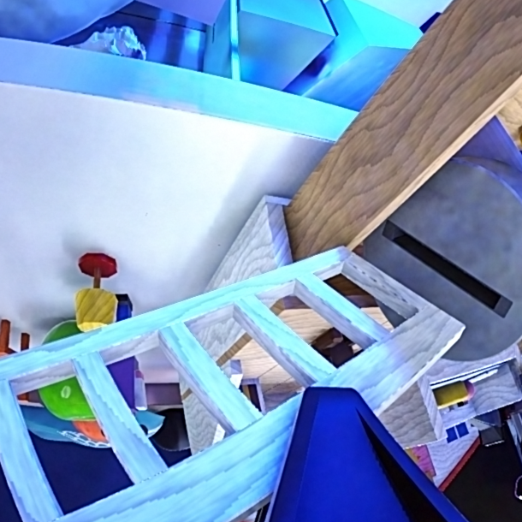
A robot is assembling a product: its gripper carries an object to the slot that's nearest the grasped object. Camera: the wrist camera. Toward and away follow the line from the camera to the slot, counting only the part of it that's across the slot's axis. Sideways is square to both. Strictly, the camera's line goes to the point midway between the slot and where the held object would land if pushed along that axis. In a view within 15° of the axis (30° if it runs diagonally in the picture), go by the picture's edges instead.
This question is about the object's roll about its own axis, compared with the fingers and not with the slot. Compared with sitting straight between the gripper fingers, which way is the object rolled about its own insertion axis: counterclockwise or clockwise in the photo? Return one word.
counterclockwise
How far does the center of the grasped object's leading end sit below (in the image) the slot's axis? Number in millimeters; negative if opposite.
+0.3
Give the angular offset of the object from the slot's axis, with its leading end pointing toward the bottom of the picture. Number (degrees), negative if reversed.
-3
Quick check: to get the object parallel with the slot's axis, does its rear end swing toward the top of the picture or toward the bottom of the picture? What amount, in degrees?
3° up
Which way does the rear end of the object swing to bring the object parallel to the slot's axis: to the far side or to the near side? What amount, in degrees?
2° to the far side
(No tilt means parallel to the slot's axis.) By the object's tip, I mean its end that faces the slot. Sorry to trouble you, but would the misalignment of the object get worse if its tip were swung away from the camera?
Yes
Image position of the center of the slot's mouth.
(442, 266)
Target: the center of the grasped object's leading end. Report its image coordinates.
(397, 289)
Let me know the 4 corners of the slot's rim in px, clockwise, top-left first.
(395, 226), (501, 296), (493, 309), (391, 239)
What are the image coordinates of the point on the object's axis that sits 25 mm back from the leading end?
(341, 322)
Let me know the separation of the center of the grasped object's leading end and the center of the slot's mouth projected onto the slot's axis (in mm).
26.2
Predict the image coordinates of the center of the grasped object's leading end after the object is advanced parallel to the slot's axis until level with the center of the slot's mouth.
(442, 267)
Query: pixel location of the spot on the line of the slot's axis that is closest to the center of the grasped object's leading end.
(397, 288)
